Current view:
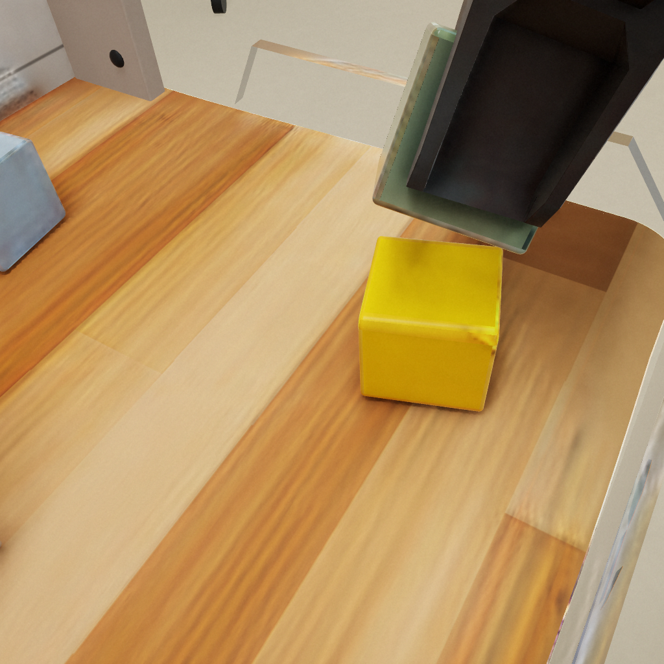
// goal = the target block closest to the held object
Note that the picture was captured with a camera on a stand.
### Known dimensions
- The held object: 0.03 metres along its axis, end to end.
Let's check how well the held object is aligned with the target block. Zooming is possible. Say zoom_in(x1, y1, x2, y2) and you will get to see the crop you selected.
zoom_in(220, 70, 580, 430)
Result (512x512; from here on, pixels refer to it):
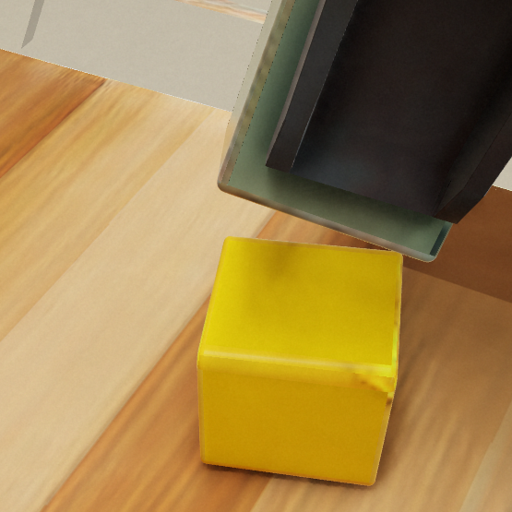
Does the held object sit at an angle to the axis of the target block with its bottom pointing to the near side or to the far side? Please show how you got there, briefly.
If it were straight, the held object would be seen about 51° from end-on
It's seen about 76° from end-on
Its back end leans 76 - 51 = 25° to the far side, so its bottom points to the near side
Answer: near side
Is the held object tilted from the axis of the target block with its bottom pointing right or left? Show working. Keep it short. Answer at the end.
Bottom at x=318, y=196
10 mm back along its center line: x=347, y=128
If it were straight, that would be at x=324, y=136
The difference has a component of 22.2 px right
At about 7.65 px/mm, that's 22.2 / 7.65 = 2.9 mm
Its back end leans asin(2.9 / 10) = 17° that way, so its bottom points left
Answer: left
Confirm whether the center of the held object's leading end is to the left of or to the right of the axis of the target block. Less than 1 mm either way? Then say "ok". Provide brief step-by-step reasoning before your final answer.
Bottom at x=318, y=196, target block at x=304, y=298
Gap along the axis ≈ 19.9 mm
Pushed straight on, it lands at x=308, y=297
Its miss has a component of 3.6 px right
Scale that way ≈ 6.5 px/mm
Offset = 3.6 / 6.5 = 0.6 mm
Answer: ok
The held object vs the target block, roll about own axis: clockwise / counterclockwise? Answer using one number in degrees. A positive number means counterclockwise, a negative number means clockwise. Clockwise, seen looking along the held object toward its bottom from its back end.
3
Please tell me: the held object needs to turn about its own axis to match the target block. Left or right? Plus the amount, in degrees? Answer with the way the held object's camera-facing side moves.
left, 3°
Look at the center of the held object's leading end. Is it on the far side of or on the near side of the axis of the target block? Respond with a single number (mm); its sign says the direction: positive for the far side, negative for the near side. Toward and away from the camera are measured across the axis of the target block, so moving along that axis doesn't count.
0.3
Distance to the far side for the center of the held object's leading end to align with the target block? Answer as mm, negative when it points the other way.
-0.3
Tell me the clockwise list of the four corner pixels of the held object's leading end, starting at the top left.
x=222, y=137, x=402, y=200, x=434, y=268, x=213, y=191
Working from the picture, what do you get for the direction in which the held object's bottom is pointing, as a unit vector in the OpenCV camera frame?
[-0.31, 0.83, 0.46]
